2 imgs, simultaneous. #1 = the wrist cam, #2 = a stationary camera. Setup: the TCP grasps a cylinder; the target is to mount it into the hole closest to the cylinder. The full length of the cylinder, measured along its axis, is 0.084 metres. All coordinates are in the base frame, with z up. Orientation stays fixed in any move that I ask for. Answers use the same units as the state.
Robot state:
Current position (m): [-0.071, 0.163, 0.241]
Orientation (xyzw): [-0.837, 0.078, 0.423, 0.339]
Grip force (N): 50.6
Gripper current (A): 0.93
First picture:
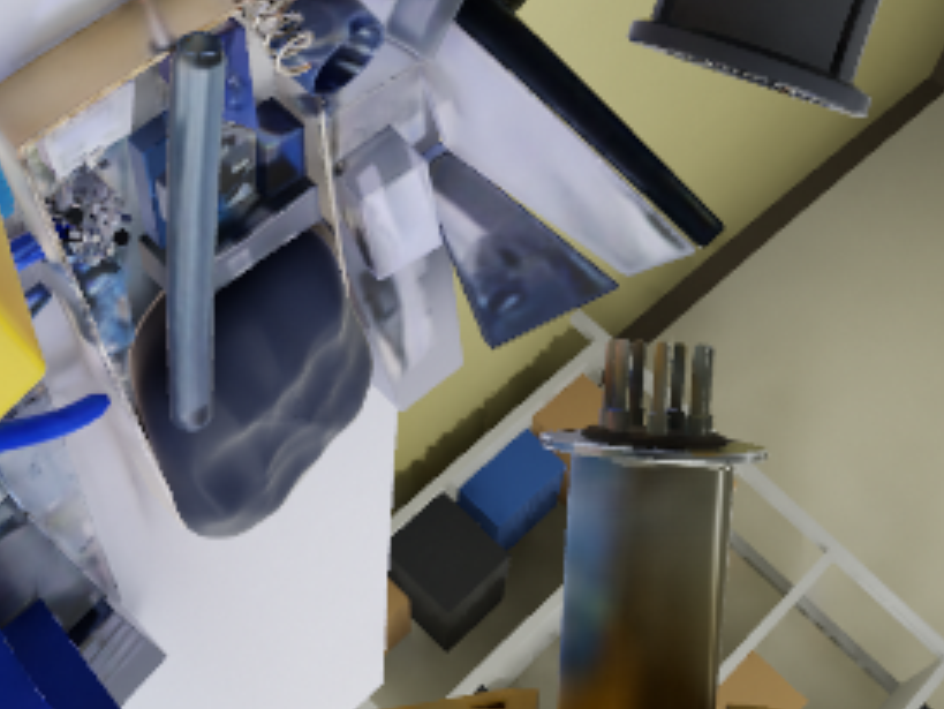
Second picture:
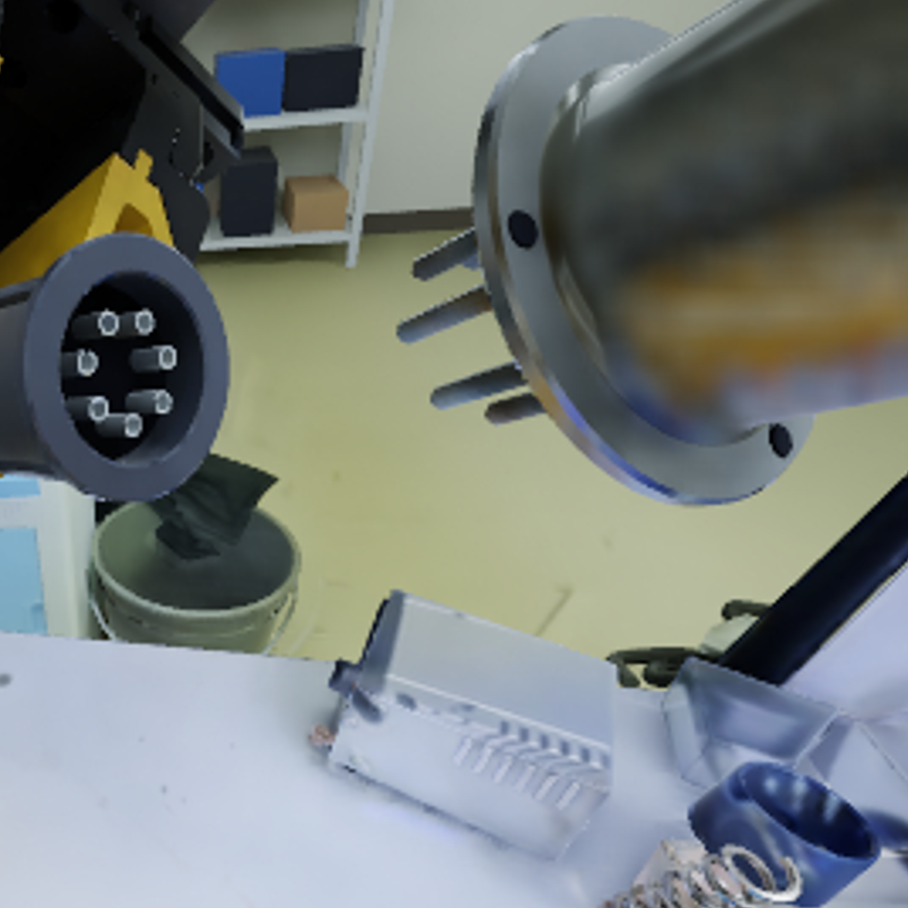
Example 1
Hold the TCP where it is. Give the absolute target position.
[-0.071, 0.163, 0.241]
